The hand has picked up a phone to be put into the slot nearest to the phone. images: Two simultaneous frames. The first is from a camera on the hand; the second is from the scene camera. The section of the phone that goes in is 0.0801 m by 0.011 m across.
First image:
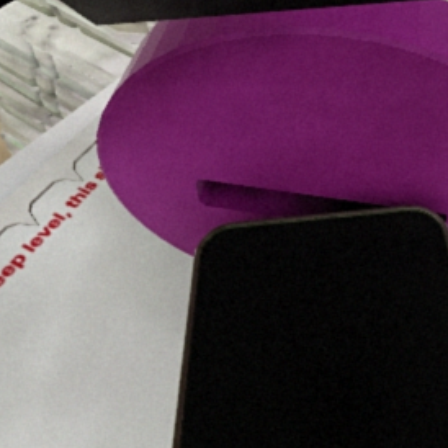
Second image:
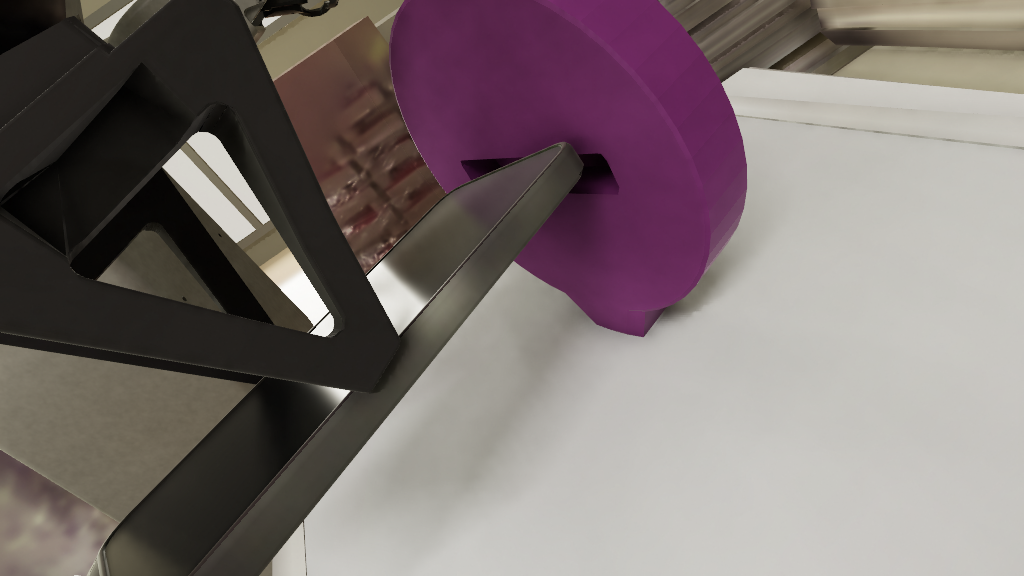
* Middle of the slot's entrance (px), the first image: (321, 209)
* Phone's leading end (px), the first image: (320, 218)
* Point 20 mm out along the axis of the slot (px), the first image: (315, 263)
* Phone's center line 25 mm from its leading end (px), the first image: (326, 291)
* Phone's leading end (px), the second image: (513, 175)
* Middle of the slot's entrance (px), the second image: (529, 175)
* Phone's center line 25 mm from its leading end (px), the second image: (476, 216)
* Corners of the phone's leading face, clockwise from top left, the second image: (457, 185), (567, 137), (584, 162), (472, 204)
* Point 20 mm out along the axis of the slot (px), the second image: (496, 208)
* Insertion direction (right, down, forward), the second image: [0.63, -0.69, 0.37]
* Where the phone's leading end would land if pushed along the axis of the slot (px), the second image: (524, 165)
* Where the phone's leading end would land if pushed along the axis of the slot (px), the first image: (322, 202)
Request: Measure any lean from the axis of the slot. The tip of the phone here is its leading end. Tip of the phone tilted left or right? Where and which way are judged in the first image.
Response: Left
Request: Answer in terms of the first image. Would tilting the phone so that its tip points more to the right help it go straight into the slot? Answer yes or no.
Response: yes
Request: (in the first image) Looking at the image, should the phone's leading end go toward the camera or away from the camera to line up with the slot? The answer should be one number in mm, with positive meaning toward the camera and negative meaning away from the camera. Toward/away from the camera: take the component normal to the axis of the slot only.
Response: -5
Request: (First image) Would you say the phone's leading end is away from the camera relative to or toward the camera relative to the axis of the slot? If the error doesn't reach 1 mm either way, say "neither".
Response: Toward
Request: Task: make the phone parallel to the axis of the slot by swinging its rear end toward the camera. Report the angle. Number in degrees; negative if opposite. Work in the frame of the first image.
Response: -1
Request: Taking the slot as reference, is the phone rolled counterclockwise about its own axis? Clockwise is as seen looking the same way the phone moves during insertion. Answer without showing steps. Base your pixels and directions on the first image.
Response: Yes
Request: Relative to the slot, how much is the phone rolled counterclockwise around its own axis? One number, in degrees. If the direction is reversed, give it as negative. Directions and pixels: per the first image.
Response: 10
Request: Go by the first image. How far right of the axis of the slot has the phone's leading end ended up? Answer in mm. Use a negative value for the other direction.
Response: 0
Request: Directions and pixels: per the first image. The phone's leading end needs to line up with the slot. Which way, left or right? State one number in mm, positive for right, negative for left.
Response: 0
